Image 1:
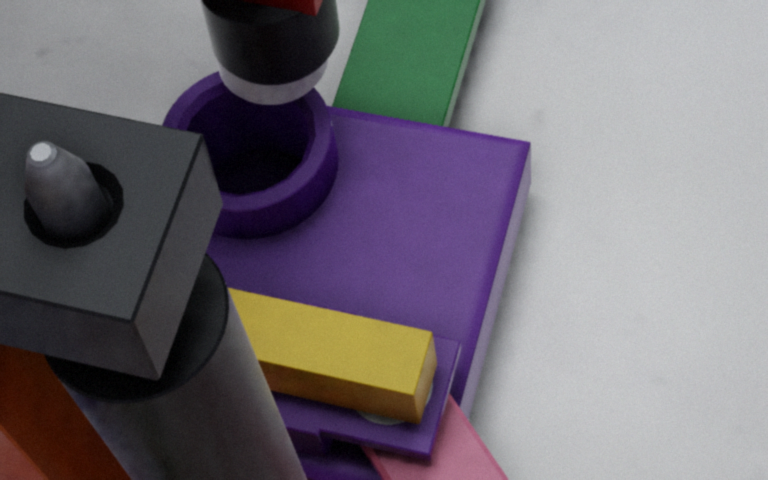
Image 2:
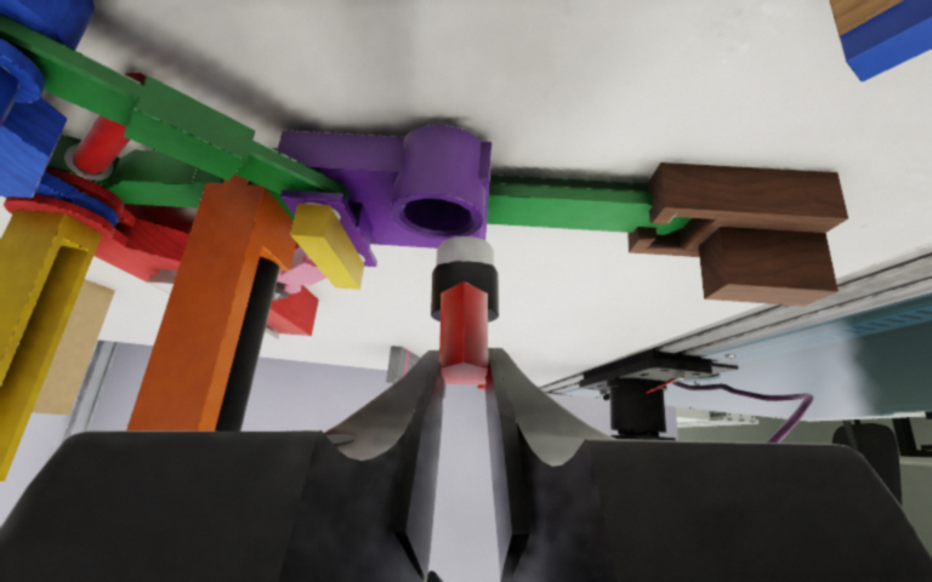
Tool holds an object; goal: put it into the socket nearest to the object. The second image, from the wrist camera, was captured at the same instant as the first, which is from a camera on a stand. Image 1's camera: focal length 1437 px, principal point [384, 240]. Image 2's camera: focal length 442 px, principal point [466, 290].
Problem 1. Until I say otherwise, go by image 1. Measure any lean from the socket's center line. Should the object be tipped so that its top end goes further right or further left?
left
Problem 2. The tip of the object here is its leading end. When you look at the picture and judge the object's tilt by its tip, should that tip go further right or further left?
The tip should go further right.
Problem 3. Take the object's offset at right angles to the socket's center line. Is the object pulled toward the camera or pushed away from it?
pushed
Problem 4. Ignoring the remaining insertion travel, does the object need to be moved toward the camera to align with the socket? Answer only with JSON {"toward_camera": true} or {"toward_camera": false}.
{"toward_camera": true}
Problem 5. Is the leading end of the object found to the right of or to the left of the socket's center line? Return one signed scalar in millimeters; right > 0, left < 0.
9.3
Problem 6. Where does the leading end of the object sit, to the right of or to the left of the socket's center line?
Right
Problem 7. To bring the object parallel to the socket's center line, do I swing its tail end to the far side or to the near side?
Near side
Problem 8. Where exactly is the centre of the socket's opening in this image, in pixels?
[244, 135]
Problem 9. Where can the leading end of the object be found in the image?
[274, 67]
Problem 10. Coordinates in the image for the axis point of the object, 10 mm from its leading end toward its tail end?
[267, 32]
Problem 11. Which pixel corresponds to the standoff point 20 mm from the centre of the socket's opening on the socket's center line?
[225, 74]
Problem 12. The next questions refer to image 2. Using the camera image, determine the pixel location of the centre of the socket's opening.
[437, 218]
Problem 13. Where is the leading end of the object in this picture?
[465, 247]
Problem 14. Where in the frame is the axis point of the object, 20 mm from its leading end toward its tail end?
[464, 299]
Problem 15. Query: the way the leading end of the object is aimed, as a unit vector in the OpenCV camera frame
[0.01, -0.95, 0.33]
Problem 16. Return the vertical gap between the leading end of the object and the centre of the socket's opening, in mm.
8.7
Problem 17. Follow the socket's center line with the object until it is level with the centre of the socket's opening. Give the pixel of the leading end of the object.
[467, 226]
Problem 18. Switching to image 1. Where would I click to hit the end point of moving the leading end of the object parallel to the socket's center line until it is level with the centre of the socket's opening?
[281, 93]
